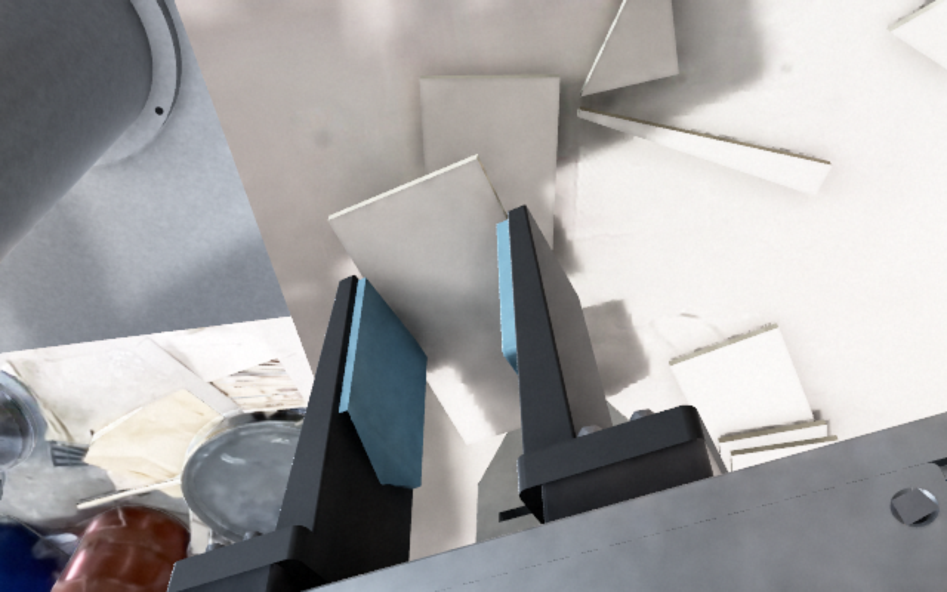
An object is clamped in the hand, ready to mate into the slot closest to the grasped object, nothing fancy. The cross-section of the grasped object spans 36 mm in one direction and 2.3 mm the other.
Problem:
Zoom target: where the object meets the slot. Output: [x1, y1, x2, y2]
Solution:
[240, 90, 740, 590]
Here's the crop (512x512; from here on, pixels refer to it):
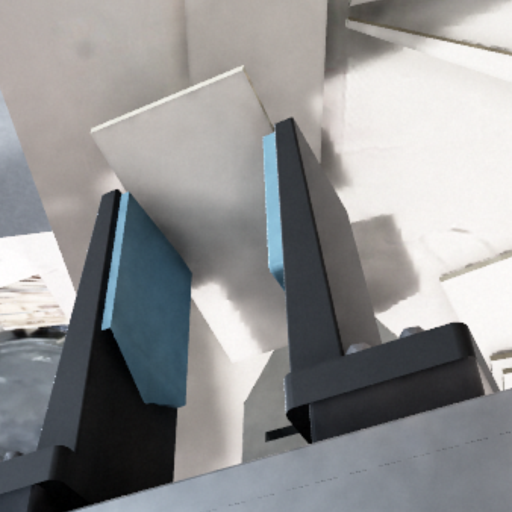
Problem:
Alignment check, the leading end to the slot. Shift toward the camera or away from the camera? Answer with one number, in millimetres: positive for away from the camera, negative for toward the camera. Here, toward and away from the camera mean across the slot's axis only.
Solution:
-4.3
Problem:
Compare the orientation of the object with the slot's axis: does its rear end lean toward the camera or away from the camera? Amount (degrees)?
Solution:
2° away
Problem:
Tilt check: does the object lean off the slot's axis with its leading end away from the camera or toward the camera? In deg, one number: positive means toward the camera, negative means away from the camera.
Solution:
2
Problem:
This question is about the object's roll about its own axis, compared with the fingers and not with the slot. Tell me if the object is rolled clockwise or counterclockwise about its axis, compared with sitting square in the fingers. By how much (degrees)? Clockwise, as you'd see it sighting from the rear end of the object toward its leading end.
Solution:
2° counterclockwise
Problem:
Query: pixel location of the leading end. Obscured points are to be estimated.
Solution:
[297, 339]
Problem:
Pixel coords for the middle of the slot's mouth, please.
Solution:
[330, 419]
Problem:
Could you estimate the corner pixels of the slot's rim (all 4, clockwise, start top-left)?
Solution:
[265, 432], [397, 395], [399, 405], [265, 442]
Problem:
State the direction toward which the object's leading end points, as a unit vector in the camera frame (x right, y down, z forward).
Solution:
[0.42, 0.77, 0.48]
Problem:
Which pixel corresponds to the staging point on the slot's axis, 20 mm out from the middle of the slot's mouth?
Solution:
[301, 369]
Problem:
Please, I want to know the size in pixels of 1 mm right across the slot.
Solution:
3.8
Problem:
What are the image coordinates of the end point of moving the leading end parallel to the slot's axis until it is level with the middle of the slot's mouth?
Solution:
[333, 404]
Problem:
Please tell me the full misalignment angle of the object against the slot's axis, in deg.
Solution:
2
